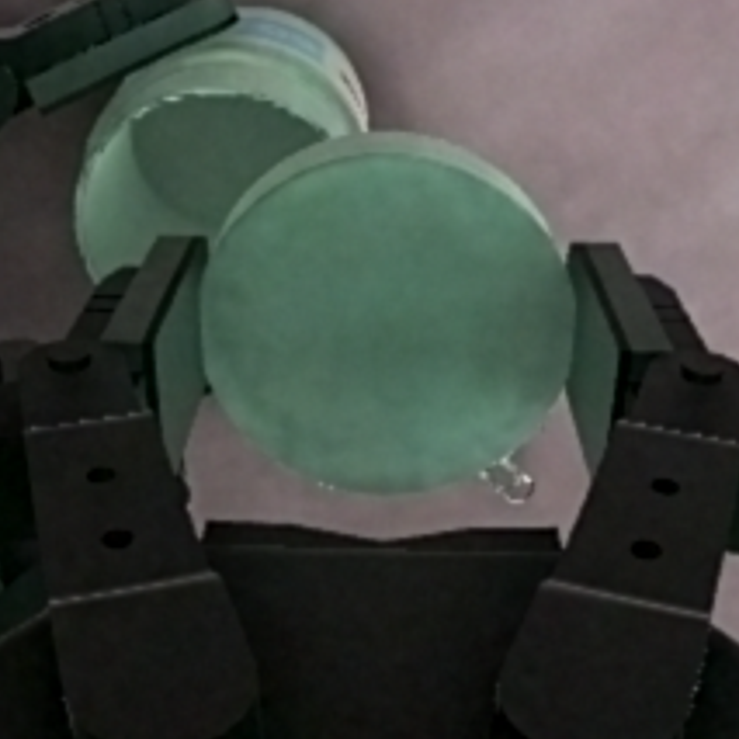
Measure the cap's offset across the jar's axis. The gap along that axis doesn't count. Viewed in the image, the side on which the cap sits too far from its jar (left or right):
Right
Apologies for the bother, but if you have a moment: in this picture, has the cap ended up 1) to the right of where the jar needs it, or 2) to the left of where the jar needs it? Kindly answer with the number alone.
1
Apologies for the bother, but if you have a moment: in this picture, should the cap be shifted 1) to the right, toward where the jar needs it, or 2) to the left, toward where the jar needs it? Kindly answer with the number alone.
2
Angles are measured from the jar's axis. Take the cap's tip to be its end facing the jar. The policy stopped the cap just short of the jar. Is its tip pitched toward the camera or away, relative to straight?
Its tip is pitched away from the camera.
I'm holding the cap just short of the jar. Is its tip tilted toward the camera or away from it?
Away from the camera.
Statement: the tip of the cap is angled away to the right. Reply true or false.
true
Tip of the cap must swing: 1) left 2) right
1
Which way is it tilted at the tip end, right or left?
right
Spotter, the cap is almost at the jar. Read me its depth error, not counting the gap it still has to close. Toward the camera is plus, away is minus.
-7.5 mm
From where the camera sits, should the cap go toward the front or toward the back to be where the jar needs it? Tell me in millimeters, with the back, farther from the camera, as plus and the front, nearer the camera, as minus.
-7.5 mm
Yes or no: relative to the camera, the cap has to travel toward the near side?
Yes
